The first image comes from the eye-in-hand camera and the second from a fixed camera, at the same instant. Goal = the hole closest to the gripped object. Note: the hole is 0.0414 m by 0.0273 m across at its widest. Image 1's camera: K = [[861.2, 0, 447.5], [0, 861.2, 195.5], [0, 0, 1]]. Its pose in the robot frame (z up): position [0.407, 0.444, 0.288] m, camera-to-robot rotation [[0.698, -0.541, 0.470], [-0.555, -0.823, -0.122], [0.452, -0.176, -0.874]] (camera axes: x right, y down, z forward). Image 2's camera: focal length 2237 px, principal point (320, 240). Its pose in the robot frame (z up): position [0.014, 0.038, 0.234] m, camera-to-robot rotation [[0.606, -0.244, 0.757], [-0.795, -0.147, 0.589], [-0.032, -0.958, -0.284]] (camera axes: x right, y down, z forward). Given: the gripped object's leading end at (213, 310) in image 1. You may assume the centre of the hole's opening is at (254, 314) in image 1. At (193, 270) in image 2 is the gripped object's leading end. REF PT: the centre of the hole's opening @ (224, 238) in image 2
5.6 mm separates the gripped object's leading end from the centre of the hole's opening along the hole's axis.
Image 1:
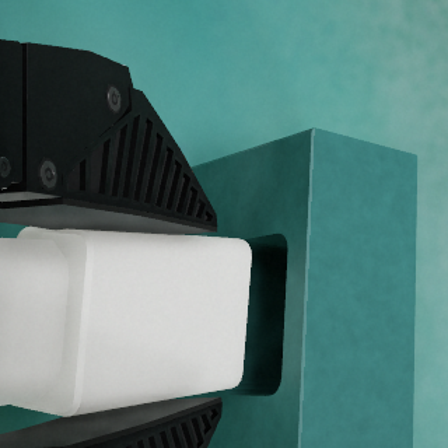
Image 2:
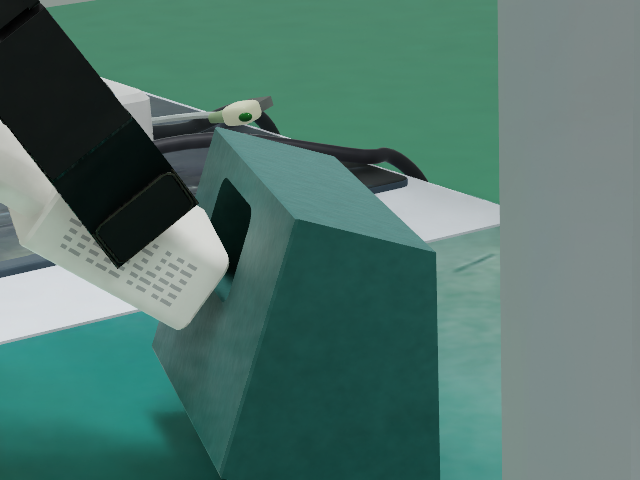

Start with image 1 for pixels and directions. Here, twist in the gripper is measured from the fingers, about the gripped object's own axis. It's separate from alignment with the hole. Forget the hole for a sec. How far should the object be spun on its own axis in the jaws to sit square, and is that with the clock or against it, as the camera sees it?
7.8 degrees against the clock
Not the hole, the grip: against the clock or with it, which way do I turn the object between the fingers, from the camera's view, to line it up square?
against
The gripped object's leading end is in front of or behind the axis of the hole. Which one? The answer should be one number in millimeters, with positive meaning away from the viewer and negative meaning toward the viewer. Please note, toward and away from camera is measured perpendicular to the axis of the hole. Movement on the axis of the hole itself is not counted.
11.0
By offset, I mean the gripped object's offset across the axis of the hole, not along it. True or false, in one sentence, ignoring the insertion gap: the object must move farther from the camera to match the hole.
False, it must not move farther from the camera.
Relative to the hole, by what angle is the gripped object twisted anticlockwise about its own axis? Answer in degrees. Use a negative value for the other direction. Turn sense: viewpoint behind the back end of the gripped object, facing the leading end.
-7.9
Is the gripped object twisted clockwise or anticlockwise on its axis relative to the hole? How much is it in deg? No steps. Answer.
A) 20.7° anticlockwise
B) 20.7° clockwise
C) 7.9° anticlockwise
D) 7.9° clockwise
D
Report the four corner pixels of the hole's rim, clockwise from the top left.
(230, 242), (288, 231), (280, 396), (220, 394)
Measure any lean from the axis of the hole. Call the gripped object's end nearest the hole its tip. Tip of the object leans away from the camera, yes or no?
Yes
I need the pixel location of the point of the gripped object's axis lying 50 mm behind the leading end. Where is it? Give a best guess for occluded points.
(52, 318)
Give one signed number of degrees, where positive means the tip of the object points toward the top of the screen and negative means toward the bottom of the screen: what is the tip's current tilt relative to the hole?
5.0
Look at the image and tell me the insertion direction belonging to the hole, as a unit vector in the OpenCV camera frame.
[0.69, 0.16, 0.70]
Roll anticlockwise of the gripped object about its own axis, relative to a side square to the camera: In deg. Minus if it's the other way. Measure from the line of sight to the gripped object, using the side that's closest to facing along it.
-7.5
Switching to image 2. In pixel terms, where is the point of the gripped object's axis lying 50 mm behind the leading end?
(41, 185)
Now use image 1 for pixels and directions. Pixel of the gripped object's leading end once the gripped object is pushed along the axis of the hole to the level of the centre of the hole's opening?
(231, 311)
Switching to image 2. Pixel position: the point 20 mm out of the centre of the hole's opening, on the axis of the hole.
(154, 222)
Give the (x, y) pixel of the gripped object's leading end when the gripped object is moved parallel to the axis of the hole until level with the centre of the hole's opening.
(212, 274)
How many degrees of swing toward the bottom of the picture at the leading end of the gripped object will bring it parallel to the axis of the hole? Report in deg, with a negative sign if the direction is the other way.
-14.9
